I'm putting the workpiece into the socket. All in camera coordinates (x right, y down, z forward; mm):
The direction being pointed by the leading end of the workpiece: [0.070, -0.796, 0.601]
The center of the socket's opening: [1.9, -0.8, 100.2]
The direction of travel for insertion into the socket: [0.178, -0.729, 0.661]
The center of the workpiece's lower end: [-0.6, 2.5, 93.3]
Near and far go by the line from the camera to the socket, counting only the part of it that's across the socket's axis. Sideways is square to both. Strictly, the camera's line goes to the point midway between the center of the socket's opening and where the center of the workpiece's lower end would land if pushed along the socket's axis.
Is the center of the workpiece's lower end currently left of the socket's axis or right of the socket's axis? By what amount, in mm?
Left, 2 mm

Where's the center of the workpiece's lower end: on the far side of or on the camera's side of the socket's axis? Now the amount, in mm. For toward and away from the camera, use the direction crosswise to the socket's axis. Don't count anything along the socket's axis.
Camera's side, 3 mm

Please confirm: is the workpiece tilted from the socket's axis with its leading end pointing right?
No

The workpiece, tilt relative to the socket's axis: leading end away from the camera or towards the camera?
Towards
